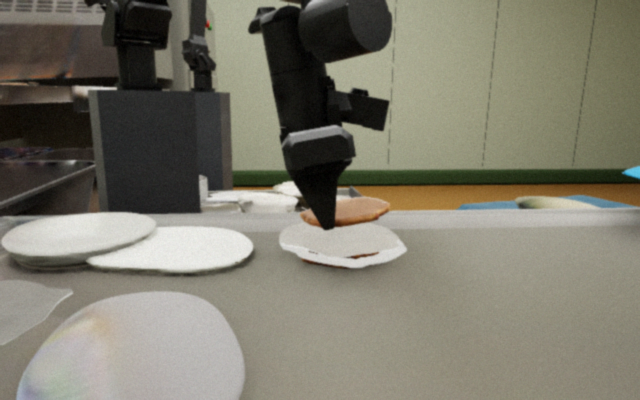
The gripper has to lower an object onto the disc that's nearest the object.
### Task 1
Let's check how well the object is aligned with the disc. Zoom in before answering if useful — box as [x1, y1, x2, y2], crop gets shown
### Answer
[230, 140, 450, 360]
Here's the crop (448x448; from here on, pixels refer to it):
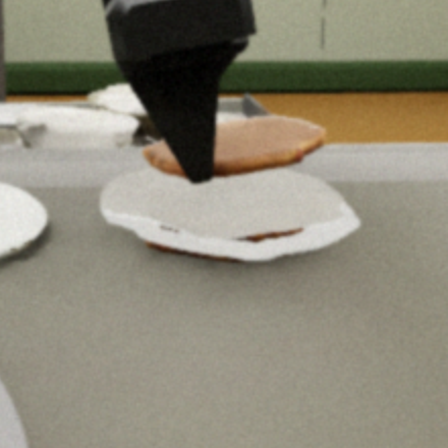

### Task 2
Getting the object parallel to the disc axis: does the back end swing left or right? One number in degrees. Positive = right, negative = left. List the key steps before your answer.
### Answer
Lower end at (233, 152)
10 mm back along its center line: (230, 134)
If it were straight, that would be at (233, 133)
The difference has a component of 3.2 px left
At about 1.88 px/mm, that's 3.2 / 1.88 = 1.7 mm
Its back end leans asin(1.7 / 10) = 10° that way, so its lower end points right
=> +10
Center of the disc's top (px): (222, 192)
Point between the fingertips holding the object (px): (190, 159)
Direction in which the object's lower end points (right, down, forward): [0.16, 0.96, 0.23]
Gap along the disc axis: 20.9 mm
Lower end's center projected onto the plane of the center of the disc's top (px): (232, 189)
